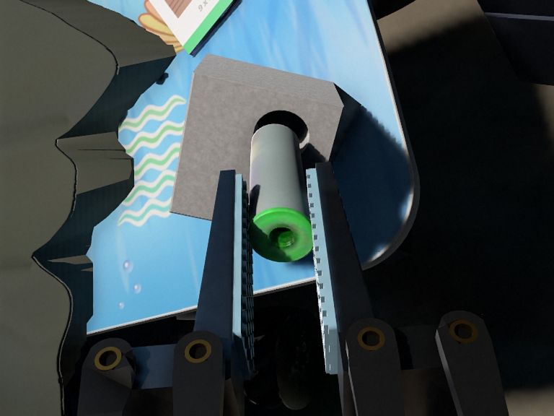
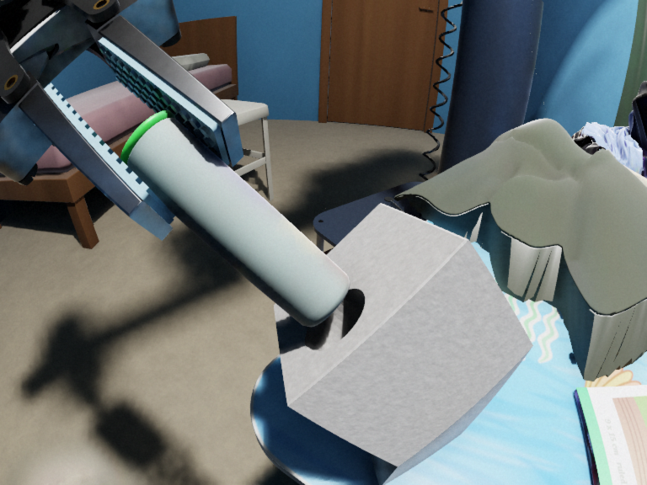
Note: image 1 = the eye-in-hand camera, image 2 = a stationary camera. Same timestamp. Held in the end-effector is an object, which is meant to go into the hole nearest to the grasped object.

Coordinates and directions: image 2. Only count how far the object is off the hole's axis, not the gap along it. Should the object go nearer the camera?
Yes
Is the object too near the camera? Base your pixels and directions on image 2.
No
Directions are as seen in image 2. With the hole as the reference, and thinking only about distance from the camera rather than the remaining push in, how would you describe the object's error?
Further from the camera than the target
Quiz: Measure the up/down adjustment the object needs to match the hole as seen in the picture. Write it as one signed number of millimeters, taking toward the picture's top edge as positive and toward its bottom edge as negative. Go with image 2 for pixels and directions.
-2.4 mm
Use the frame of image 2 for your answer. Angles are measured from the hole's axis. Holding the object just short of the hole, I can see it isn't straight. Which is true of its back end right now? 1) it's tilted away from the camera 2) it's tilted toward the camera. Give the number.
1
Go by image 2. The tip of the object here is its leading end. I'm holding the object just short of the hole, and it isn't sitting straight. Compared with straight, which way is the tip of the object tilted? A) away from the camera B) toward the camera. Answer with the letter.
B
